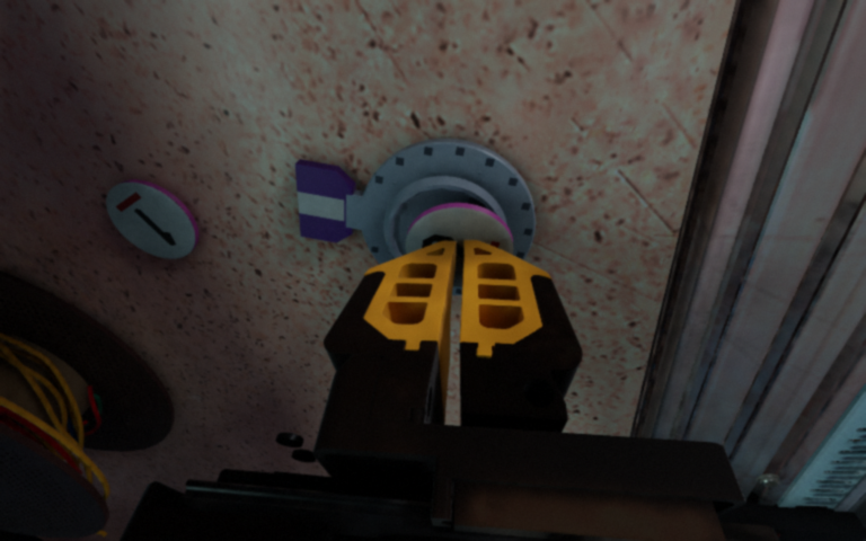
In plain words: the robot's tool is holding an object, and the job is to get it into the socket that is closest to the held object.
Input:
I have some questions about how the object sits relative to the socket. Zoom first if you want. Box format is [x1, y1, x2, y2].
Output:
[370, 70, 620, 320]
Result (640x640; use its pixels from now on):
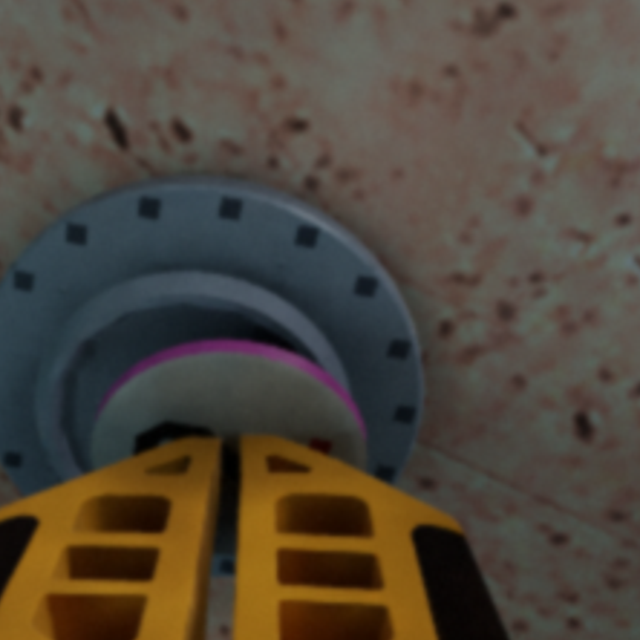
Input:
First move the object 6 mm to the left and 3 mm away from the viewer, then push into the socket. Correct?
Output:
Not yet. Tilt the object's tail end 9.0° toward the viewer, pivoting on its leading end. Then make that move, and slide it straight in.
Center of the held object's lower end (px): [228, 448]
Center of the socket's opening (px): [189, 433]
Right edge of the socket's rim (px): [325, 454]
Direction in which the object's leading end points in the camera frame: [0.10, -0.72, 0.69]
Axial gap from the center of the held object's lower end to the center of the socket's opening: 7 mm
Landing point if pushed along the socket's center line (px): [231, 424]
